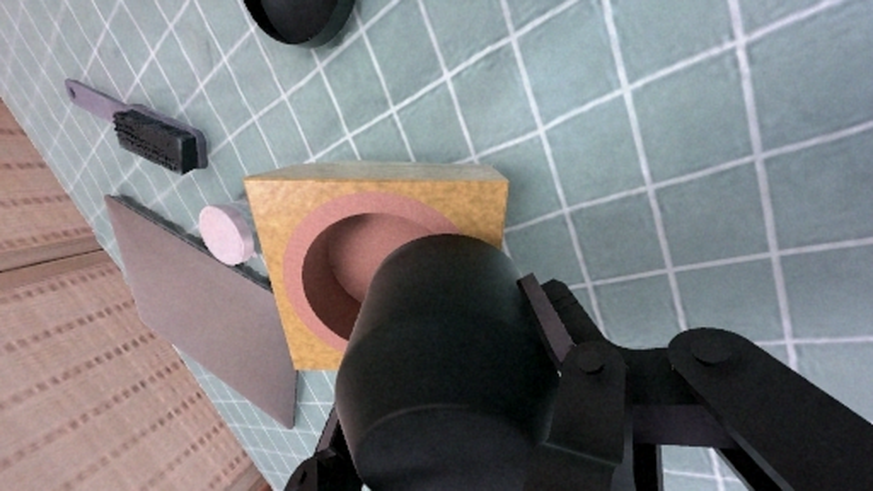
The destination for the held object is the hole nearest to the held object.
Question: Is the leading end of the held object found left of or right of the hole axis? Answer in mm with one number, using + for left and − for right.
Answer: -32.1

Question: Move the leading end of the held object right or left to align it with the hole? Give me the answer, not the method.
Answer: left
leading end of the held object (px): (447, 308)
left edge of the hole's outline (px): (301, 276)
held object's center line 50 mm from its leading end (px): (447, 407)
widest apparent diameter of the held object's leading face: 161 px
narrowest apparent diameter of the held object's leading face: 134 px
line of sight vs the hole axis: 35 degrees
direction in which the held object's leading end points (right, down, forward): [0.04, -0.39, 0.92]
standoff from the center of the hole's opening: 5.3 mm
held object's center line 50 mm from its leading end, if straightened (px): (448, 408)
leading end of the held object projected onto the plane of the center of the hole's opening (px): (447, 301)
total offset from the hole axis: 32.1 mm
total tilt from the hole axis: 1 degree
